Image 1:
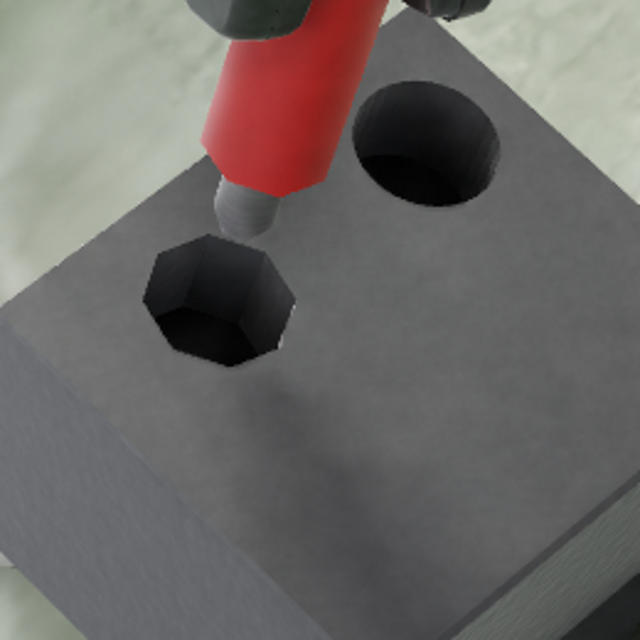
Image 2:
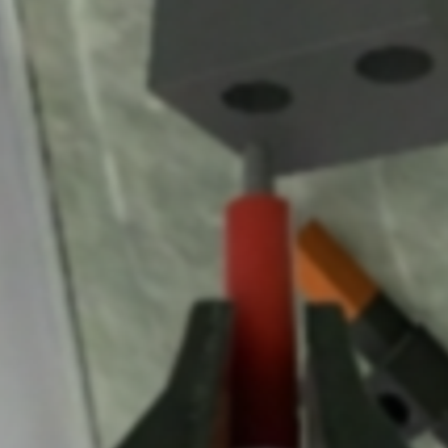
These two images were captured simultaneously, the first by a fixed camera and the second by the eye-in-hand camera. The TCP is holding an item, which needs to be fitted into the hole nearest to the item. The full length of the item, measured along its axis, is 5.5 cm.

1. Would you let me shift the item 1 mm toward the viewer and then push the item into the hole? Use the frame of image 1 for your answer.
Not yet. Tilt the item's rear end 4° toward the viewer, pivoting on its leading end. Then make that move, and slide it straight in.
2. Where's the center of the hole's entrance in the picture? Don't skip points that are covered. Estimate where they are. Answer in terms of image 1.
(219, 300)
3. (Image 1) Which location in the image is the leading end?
(239, 227)
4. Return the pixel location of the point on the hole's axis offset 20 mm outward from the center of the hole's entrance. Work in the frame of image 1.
(262, 185)
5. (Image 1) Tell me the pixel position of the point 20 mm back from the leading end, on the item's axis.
(283, 95)
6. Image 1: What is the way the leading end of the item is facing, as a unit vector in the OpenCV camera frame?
[-0.13, 0.59, 0.80]
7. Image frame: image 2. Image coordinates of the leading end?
(258, 143)
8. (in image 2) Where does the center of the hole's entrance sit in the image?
(257, 97)
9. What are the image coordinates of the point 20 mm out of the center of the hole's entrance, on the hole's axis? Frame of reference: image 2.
(256, 194)
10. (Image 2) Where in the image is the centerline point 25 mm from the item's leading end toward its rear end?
(259, 272)
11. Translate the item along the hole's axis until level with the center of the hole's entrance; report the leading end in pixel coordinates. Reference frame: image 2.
(258, 94)
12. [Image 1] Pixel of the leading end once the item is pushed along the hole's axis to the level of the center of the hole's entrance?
(217, 286)
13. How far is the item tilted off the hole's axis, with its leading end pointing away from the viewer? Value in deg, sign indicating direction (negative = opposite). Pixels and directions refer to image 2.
4
